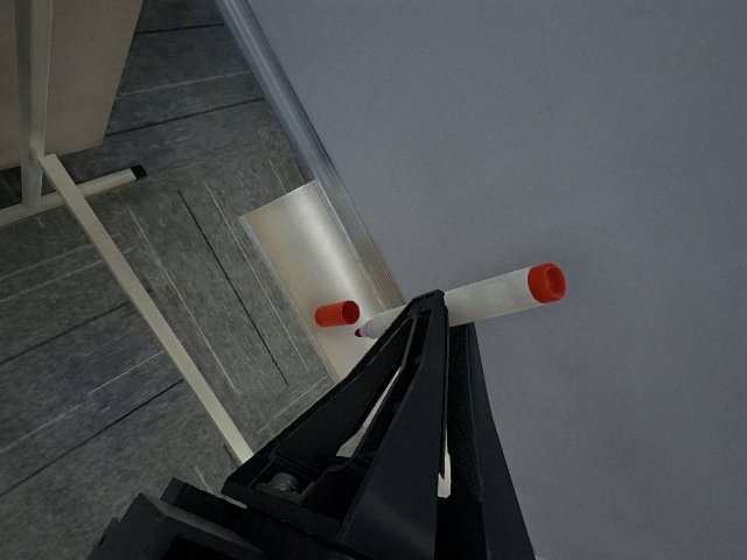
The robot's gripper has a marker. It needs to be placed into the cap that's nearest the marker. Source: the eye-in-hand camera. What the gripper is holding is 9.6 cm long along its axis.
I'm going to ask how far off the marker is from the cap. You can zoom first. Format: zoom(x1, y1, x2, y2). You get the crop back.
zoom(320, 250, 440, 370)
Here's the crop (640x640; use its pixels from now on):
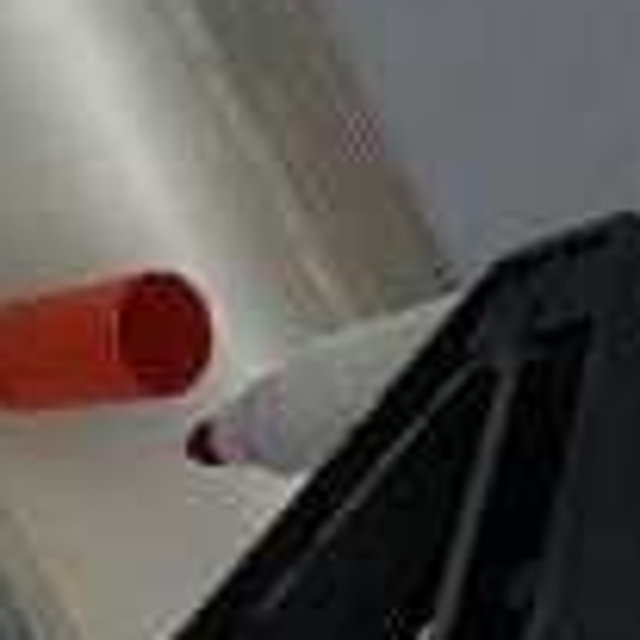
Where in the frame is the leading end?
(190, 448)
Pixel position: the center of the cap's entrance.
(163, 333)
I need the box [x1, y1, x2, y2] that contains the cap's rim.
[118, 278, 208, 388]
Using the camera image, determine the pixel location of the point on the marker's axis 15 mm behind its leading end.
(295, 421)
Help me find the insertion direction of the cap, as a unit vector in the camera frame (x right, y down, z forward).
[-0.61, 0.14, 0.78]
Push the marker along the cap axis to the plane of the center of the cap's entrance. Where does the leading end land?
(183, 449)
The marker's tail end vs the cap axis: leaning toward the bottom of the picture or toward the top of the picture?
Up
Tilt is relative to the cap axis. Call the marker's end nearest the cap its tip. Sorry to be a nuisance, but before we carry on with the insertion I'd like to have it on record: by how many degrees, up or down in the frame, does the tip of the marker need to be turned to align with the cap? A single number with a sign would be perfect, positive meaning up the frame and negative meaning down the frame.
+6°
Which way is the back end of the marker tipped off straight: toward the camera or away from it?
The back end is tipped toward the camera.
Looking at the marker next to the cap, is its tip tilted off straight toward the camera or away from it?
Its tip is tilted off away from the camera.
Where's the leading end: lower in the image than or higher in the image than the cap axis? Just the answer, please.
Lower
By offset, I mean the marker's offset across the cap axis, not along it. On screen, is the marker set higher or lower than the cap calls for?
lower
